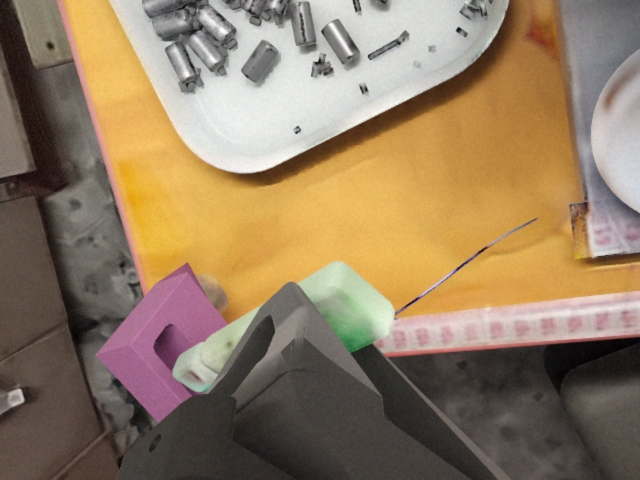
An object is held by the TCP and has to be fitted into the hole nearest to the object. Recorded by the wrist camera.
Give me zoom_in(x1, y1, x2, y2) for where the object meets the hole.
zoom_in(120, 90, 510, 480)
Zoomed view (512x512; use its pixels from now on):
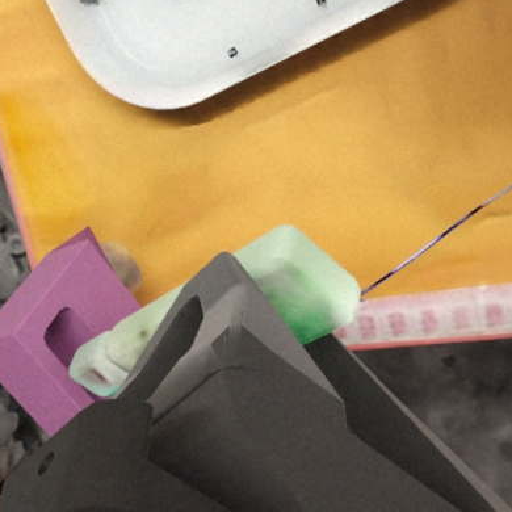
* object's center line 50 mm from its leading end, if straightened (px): (245, 353)
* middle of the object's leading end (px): (104, 384)
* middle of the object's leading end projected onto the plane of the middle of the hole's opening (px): (88, 388)
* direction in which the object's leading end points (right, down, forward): [-0.69, 0.44, 0.58]
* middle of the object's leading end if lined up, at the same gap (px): (101, 353)
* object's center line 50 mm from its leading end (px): (222, 322)

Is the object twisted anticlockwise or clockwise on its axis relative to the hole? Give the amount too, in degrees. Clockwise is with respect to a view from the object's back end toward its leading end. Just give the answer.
anticlockwise, 9°

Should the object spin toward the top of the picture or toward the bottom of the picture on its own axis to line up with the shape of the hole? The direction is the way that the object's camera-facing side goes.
up

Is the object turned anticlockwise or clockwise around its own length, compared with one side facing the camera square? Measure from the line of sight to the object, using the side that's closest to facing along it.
anticlockwise

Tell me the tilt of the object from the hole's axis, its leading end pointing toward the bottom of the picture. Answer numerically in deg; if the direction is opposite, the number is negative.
10

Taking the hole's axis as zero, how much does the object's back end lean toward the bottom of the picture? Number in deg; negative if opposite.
-10
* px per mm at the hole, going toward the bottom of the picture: 3.5

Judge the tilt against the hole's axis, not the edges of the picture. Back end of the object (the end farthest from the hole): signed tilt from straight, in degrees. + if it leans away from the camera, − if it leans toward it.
-6°

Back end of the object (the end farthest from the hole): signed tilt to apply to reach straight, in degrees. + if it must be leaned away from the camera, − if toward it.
6°
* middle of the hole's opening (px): (85, 357)

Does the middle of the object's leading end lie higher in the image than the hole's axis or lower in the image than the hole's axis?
lower

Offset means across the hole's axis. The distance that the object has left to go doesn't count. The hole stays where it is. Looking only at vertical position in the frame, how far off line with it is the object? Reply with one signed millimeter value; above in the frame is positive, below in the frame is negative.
-8.7 mm
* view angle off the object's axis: 38°

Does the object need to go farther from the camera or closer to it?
Farther from the camera, by 1.3 mm.

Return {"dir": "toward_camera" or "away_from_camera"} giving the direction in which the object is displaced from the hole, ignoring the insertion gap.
{"dir": "toward_camera"}
